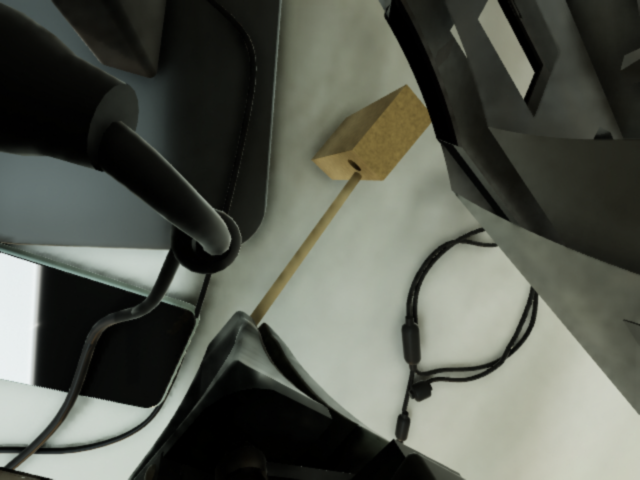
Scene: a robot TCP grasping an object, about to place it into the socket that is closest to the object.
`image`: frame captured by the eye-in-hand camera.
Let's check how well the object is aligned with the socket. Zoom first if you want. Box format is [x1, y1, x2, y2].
[310, 140, 410, 240]
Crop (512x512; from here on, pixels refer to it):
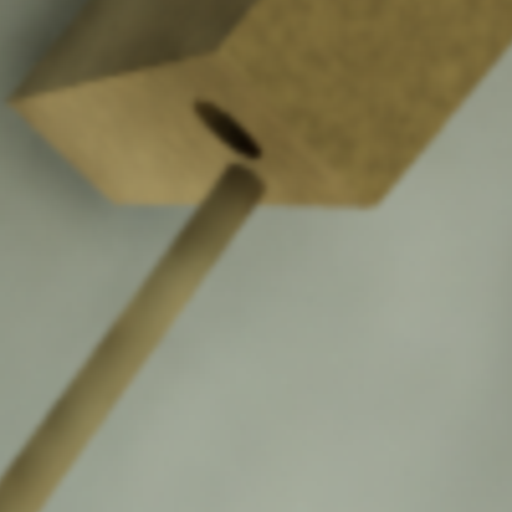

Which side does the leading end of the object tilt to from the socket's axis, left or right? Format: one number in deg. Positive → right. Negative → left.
-3.5

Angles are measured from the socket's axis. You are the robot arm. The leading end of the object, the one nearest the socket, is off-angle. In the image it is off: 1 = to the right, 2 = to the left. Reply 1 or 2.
2

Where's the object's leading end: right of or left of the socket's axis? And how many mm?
4.3 mm right

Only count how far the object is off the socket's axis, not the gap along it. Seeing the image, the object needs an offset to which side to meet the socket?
The left

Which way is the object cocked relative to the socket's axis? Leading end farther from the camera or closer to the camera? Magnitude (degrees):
10.2° farther

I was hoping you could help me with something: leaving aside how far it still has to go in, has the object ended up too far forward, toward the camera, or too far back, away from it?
forward

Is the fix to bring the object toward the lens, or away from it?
Away from the lens, 2.9 mm.
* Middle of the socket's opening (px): [227, 129]
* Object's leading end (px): [246, 179]
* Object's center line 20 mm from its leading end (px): [123, 350]
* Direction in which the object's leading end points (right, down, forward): [0.57, -0.80, 0.19]
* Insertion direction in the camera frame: [0.64, -0.77, 0.02]
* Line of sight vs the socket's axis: 74.4°
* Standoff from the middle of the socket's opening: 3.1 mm
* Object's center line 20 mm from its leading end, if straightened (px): [107, 348]
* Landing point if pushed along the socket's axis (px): [268, 153]
